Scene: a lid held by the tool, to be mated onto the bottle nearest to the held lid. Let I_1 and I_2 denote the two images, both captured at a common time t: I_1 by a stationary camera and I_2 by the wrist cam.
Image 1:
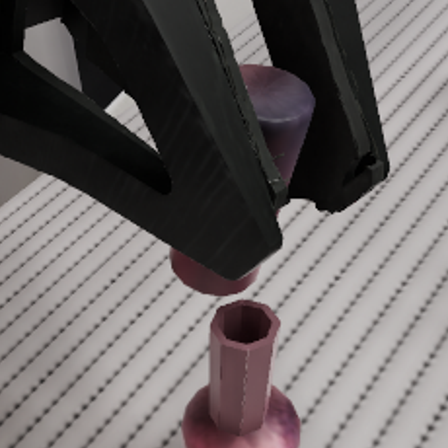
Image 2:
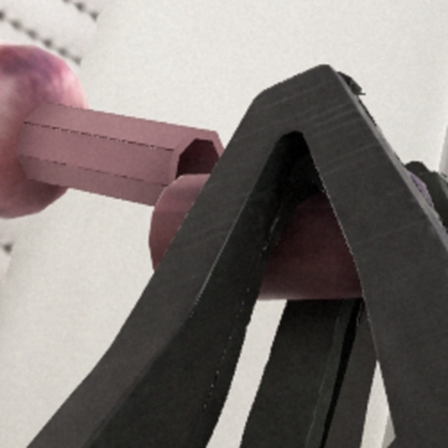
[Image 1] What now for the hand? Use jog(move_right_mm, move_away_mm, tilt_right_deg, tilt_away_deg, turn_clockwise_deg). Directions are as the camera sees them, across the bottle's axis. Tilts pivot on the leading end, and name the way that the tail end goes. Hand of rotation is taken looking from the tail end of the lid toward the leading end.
jog(6.1, -9.0, -11, 3, 0)
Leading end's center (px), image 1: (212, 265)
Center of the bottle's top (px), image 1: (244, 323)
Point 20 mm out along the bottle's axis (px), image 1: (251, 237)
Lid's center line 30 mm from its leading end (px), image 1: (255, 114)
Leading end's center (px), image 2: (186, 238)
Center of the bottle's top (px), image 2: (198, 171)
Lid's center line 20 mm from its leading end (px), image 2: (313, 234)
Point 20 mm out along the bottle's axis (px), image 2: (316, 194)
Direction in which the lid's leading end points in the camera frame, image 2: [-0.84, 0.07, 0.54]
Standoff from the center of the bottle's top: 5.9 mm
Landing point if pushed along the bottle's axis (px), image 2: (153, 230)
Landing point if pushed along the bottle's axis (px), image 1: (212, 287)
